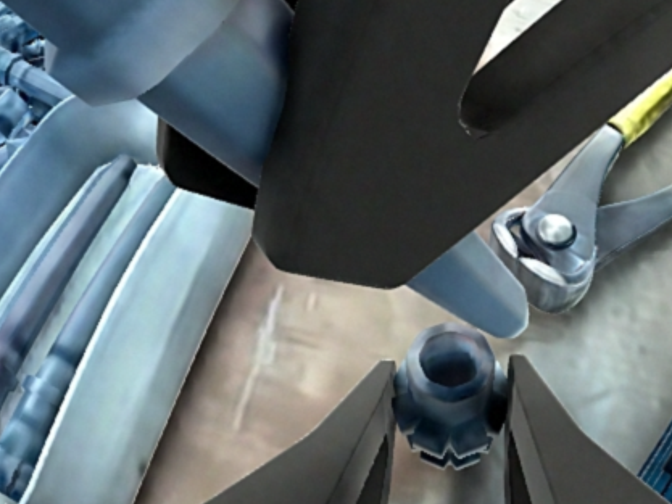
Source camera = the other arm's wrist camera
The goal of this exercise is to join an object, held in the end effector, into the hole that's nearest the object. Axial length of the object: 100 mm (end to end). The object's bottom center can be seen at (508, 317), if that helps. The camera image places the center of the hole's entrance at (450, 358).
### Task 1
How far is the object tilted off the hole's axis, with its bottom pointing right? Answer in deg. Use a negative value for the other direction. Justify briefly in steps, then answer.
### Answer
Bottom at (508, 317)
50 mm back along its center line: (348, 179)
If it were straight, that would be at (554, 49)
The difference has a component of 187.6 px left
At about 11.35 px/mm, that's 187.6 / 11.35 = 16.5 mm
Its tail end leans asin(16.5 / 50) = 19° that way, so its bottom points right
So: 19
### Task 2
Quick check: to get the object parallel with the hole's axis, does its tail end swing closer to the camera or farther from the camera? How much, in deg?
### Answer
farther, 18 degrees
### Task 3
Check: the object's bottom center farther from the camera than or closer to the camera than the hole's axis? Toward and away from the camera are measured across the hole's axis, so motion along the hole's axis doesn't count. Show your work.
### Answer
Bottom at (508, 317), hole at (450, 358)
Gap along the axis ≈ 8.7 mm
Pushed straight in, it lands at (503, 342)
Its miss has a component of 21.5 px farther from the camera
Scale that way ≈ 5.25 px/mm
Offset = 21.5 / 5.25 = 4.1 mm
So: farther
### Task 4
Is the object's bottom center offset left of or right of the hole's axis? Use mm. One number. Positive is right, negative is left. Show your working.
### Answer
Bottom at (508, 317), hole at (450, 358)
Gap along the axis ≈ 8.7 mm
Pushed straight in, it lands at (503, 342)
Its miss has a component of 51.1 px right
Scale that way ≈ 5.95 px/mm
Offset = 51.1 / 5.95 = 8.6 mm
So: 8.6
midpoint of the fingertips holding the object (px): (273, 230)
